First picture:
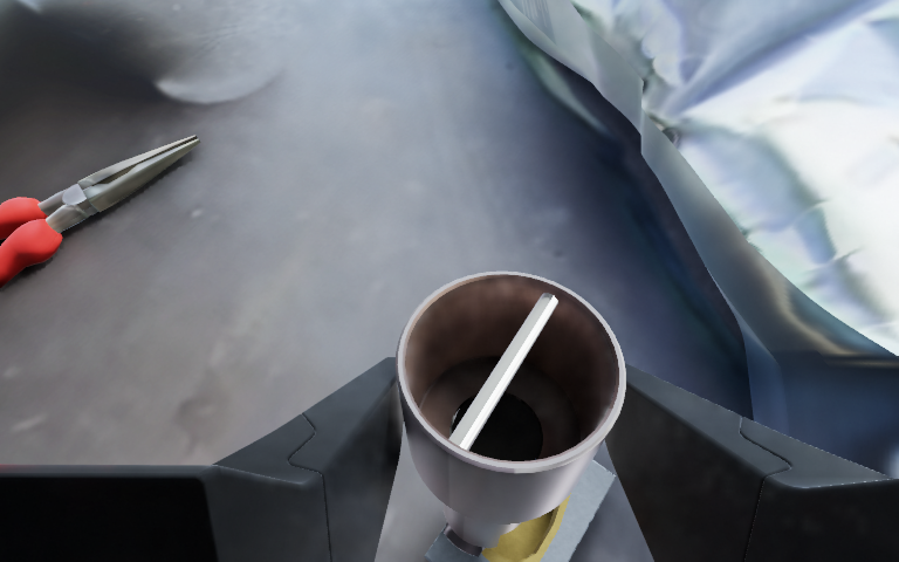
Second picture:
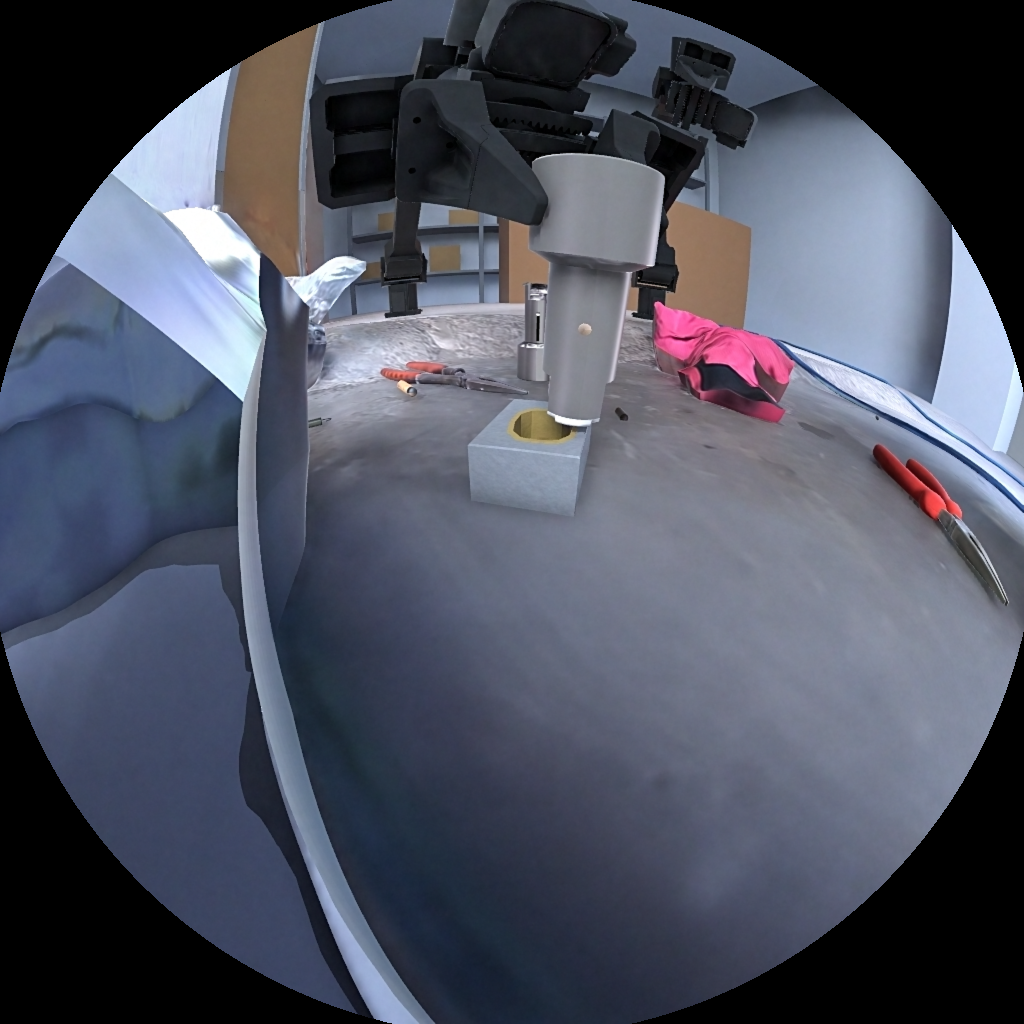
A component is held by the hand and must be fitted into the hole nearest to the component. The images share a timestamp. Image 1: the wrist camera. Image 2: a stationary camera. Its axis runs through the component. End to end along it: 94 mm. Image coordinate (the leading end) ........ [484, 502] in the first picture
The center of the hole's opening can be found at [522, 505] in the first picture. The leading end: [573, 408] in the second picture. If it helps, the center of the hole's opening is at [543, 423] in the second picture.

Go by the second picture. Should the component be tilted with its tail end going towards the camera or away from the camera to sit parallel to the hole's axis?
away
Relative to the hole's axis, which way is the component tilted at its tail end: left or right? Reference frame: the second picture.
right
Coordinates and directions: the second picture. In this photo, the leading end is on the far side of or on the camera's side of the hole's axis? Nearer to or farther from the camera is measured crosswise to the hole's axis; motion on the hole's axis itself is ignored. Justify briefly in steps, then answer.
Leading end at [573, 408], hole at [543, 423]
Gap along the axis ≈ 5.3 mm
Pushed straight in, it lands at [572, 420]
Its miss has a component of 4.9 px away from the camera
Scale that way ≈ 0.8 px/mm
Offset = 4.9 / 0.8 = 6.1 mm
So: far side
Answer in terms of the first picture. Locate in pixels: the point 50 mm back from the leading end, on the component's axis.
[494, 445]
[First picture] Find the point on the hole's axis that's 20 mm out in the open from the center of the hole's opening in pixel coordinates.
[528, 498]
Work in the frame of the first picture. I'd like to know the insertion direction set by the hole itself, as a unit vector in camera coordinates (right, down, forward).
[0.05, 0.50, 0.86]
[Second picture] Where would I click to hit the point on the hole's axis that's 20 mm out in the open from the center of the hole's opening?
[545, 374]
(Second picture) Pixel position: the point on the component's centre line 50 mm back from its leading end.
[588, 286]
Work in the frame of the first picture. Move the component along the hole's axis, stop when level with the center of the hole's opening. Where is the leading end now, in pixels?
[484, 503]
